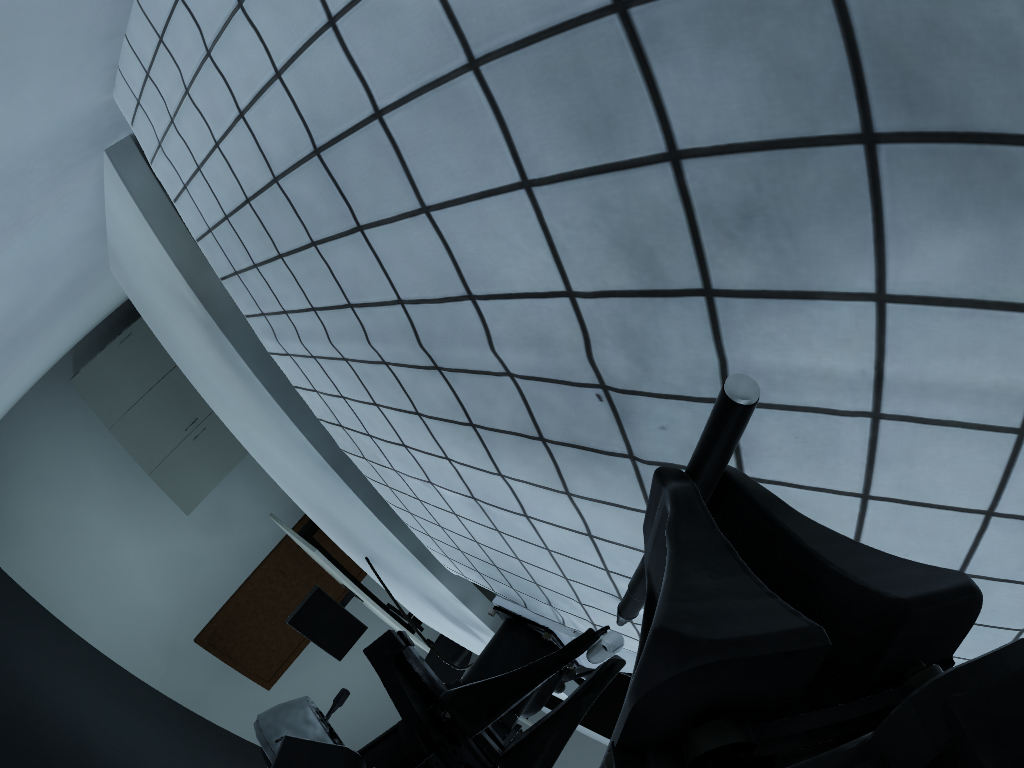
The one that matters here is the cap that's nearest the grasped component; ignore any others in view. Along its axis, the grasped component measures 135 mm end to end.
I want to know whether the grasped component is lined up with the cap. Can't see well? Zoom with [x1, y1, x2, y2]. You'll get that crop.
[580, 560, 680, 660]
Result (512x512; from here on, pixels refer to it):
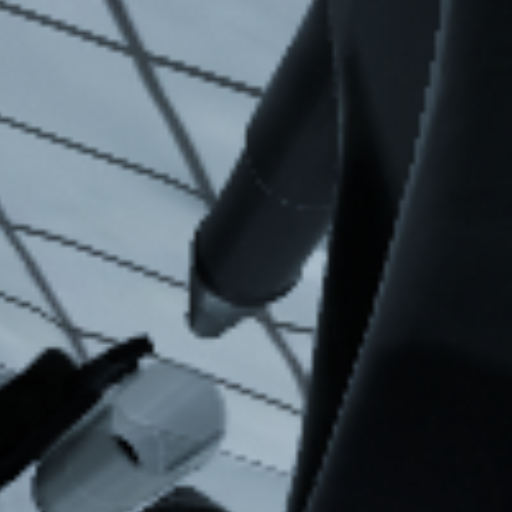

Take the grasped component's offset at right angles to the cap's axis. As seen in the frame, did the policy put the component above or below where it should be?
Above

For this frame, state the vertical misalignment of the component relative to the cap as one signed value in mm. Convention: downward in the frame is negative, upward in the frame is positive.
+7 mm

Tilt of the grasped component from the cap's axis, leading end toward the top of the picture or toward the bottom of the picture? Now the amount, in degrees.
7 deg down

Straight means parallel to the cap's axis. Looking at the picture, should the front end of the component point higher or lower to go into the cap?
higher

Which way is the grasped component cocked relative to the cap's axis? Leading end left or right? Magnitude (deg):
0 deg

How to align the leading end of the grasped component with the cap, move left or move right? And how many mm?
3 mm left

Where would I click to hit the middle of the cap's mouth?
(167, 419)

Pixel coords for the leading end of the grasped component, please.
(207, 320)

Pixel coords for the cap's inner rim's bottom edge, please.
(171, 473)

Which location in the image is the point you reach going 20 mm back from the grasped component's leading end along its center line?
(260, 233)

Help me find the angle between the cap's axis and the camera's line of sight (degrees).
15

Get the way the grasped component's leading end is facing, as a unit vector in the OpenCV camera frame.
[-0.01, 0.71, 0.70]

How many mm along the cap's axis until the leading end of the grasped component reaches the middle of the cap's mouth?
Can't tell exactly from nearly end-on: probably 0 to 8 mm. A side view would settle it.

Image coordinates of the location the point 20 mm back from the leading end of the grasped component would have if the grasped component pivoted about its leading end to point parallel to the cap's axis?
(265, 266)

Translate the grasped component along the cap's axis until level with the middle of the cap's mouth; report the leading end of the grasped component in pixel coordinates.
(196, 330)
